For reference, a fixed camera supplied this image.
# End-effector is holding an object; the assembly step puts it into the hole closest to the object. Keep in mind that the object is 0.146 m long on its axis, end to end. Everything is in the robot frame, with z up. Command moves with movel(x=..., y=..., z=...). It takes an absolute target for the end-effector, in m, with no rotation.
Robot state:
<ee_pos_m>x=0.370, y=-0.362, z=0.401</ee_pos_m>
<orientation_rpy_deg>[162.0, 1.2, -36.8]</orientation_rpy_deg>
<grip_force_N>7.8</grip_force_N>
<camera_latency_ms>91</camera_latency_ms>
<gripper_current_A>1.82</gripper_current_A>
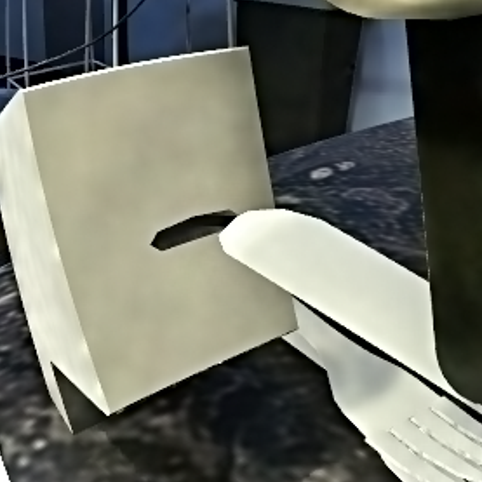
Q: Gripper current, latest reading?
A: 1.82 A
